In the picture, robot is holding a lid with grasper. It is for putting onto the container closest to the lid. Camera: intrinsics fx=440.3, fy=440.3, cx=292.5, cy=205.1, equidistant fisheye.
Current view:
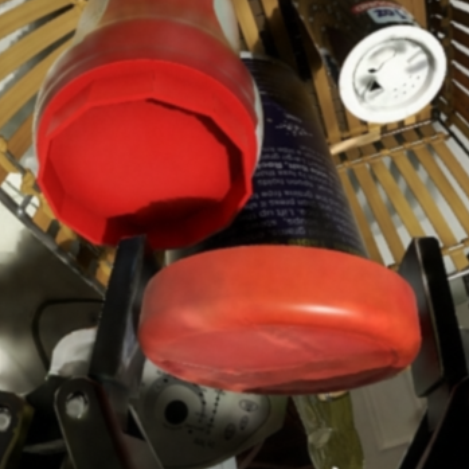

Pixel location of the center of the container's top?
(144, 187)

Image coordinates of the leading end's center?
(279, 314)

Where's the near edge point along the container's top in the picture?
(127, 94)

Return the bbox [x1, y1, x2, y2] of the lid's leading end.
[145, 242, 414, 355]

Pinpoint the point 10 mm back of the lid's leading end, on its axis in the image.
(279, 353)

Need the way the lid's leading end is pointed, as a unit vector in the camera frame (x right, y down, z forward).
[0.01, -0.79, 0.61]

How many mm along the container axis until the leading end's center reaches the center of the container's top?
34 mm

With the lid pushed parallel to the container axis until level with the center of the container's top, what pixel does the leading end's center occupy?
(259, 208)

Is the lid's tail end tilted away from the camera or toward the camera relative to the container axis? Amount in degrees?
away, 5 deg

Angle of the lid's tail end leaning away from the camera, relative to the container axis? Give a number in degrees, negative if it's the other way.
5

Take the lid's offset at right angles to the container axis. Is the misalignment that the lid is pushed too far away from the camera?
Yes

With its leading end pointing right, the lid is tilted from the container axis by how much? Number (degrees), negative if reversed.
11
